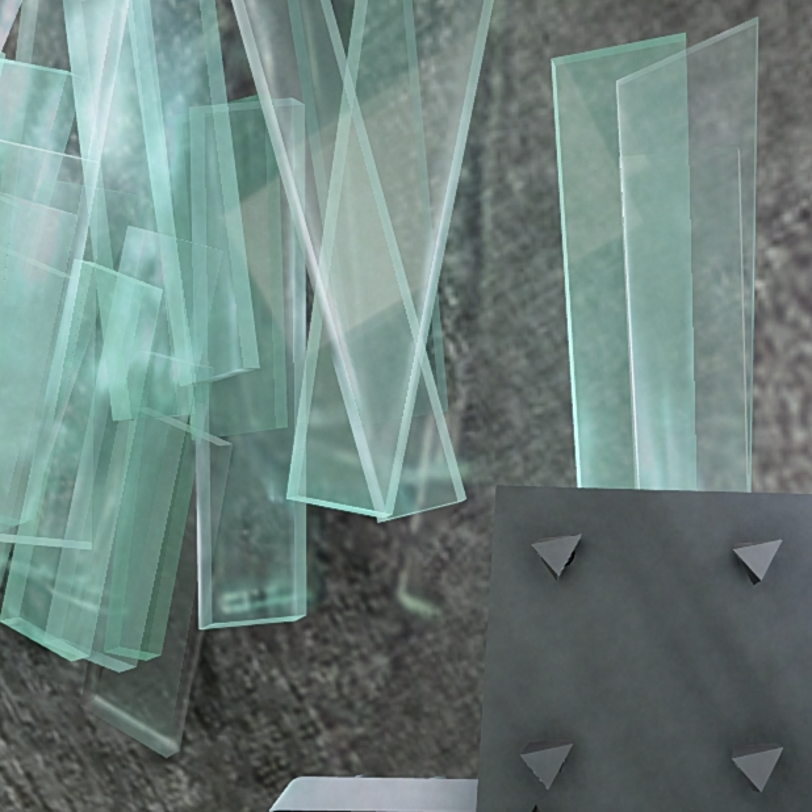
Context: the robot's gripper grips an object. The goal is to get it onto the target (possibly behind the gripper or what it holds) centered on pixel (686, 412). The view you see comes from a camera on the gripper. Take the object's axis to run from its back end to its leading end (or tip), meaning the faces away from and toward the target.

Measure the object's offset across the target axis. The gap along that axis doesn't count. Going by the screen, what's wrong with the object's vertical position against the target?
It's high

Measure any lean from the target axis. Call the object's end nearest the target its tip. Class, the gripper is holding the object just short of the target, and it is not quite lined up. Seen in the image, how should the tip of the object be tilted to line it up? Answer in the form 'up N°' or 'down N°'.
up 2°

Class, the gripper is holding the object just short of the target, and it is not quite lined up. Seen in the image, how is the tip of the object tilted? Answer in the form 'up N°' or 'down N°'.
down 2°

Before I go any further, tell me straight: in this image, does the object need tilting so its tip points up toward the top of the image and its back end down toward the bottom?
Yes

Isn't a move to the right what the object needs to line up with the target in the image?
Yes
